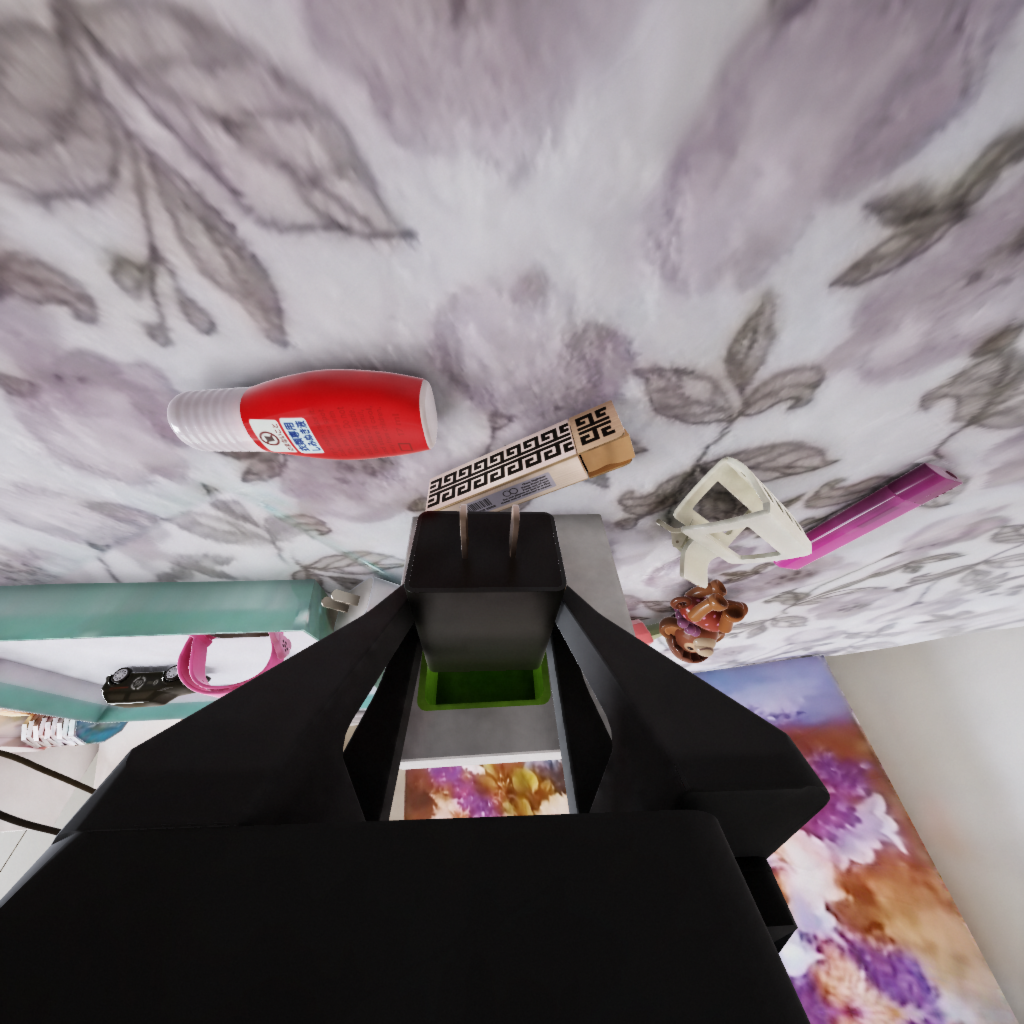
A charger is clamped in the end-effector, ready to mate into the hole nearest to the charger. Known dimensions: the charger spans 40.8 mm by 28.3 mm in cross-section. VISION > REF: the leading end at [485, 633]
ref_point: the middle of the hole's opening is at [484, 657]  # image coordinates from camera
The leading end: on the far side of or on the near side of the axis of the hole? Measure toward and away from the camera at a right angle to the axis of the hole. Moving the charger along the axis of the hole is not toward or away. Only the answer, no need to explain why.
far side
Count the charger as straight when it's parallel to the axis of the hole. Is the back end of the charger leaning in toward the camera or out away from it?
away
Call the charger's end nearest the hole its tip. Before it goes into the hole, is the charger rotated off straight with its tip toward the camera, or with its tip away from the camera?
It's rotated with its tip toward the camera.
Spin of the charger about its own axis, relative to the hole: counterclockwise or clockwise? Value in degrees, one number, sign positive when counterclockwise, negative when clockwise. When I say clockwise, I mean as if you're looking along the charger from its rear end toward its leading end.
-0.6
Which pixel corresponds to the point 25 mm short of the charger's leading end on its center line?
[486, 598]
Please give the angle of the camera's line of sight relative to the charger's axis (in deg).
25.5
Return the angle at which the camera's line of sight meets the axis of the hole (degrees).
15.8
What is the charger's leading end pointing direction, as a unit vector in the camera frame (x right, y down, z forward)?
[-0.06, 0.71, 0.70]
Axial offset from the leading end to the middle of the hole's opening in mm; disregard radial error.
3.8 mm
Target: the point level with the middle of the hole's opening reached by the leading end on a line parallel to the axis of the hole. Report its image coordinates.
[485, 636]
